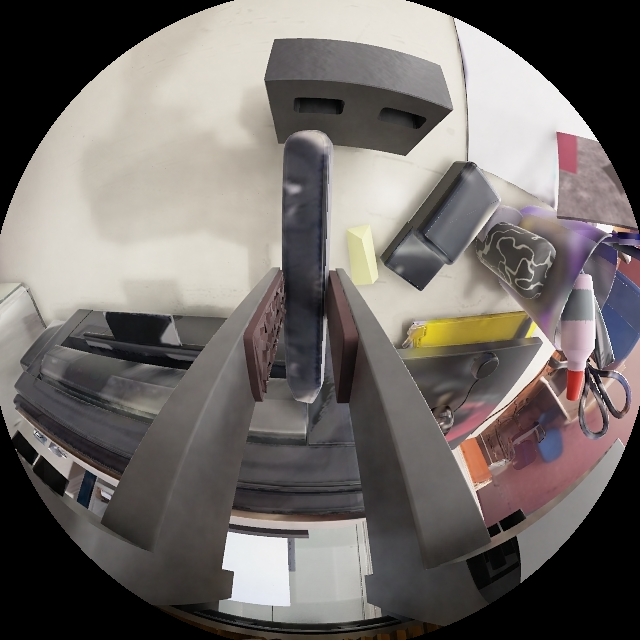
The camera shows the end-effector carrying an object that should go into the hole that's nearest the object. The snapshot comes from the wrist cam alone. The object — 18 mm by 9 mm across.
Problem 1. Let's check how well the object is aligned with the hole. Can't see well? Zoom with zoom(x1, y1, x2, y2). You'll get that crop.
zoom(180, 10, 470, 300)
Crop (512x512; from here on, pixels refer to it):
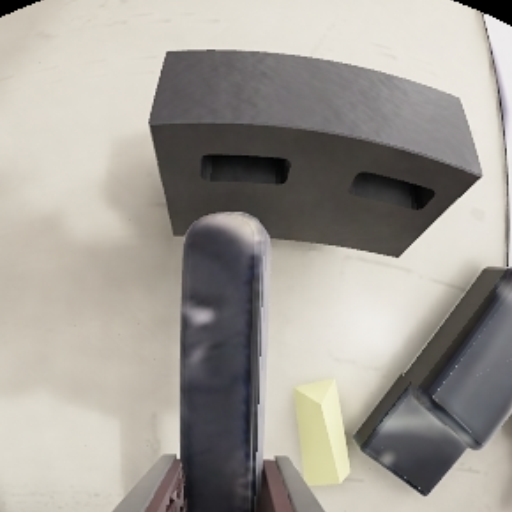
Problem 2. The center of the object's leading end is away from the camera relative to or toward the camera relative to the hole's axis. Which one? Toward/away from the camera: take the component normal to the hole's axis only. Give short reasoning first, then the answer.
Leading end at (228, 216), hole at (244, 169)
Gap along the axis ≈ 12.3 mm
Pushed straight in, it lands at (231, 177)
Its miss has a component of 8.7 px away from the camera
Scale that way ≈ 2.53 px/mm
Offset = 8.7 / 2.53 = 3.4 mm
Answer: Away
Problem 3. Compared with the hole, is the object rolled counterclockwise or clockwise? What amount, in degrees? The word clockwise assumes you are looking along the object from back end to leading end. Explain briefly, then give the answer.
Across its leading end, its midline runs from (201, 219) to (256, 215)
Matched to the hole, that would run from (200, 216) to (257, 218)
So it's rolled about 17° counterclockwise
Answer: Counterclockwise, 17°
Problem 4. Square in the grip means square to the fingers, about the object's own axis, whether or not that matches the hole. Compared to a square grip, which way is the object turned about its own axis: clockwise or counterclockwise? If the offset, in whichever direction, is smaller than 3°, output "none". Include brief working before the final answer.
Across its leading end, its midline runs from (201, 219) to (256, 215)
Square in the fingers, that would run from (200, 217) to (257, 217)
So it's rolled about 15° counterclockwise
Answer: Counterclockwise
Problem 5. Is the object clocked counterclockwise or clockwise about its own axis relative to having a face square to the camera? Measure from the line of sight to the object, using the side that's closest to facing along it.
Counterclockwise
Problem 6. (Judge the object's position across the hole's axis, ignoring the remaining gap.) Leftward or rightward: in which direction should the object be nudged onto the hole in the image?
Rightward
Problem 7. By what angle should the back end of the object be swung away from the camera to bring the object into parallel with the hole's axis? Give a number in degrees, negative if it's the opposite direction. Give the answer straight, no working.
-12
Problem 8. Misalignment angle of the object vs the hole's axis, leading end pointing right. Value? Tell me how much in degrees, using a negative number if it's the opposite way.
-1
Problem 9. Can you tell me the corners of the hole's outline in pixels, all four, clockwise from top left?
(199, 154), (292, 159), (285, 185), (200, 181)
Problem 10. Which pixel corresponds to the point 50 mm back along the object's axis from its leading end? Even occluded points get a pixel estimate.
(222, 433)
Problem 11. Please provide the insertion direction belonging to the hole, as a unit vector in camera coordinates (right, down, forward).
[0.03, -0.97, -0.22]
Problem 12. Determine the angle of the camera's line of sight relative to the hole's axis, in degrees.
49°
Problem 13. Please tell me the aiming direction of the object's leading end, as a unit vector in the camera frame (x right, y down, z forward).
[0.03, -0.91, -0.42]
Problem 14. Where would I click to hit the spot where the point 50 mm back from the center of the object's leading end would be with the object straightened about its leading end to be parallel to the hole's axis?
(219, 435)
